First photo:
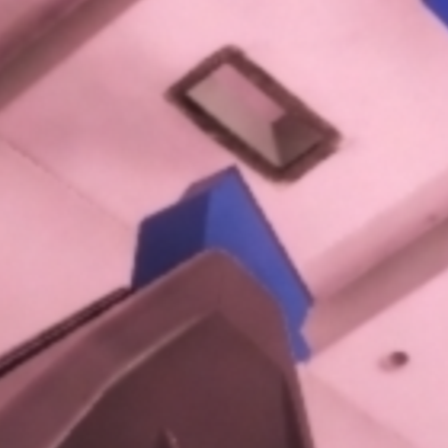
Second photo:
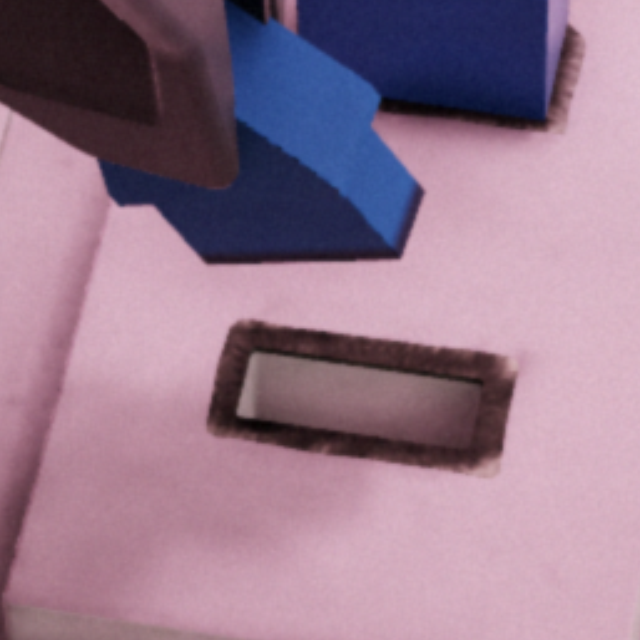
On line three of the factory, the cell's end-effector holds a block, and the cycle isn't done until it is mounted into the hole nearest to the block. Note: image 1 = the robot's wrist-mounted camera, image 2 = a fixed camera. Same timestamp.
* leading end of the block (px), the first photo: [251, 242]
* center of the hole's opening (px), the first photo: [254, 119]
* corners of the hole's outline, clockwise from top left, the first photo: [182, 94], [226, 61], [324, 143], [281, 173]
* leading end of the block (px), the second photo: [314, 227]
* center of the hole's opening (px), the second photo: [359, 397]
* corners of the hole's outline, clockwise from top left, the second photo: [251, 344], [485, 378], [470, 451], [233, 416]
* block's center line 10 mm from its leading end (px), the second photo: [251, 155]
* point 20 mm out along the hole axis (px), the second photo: [357, 244]
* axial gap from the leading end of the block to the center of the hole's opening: 23 mm
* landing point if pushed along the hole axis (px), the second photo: [318, 406]
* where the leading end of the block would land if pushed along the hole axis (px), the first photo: [230, 112]
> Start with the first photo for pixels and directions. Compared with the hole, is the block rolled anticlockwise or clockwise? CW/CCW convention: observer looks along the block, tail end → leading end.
clockwise
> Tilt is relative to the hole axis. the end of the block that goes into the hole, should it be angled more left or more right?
left
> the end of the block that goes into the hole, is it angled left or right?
right
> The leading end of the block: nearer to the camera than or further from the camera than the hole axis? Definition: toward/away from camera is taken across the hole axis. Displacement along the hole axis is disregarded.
nearer
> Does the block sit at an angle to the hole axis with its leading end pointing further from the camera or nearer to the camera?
further
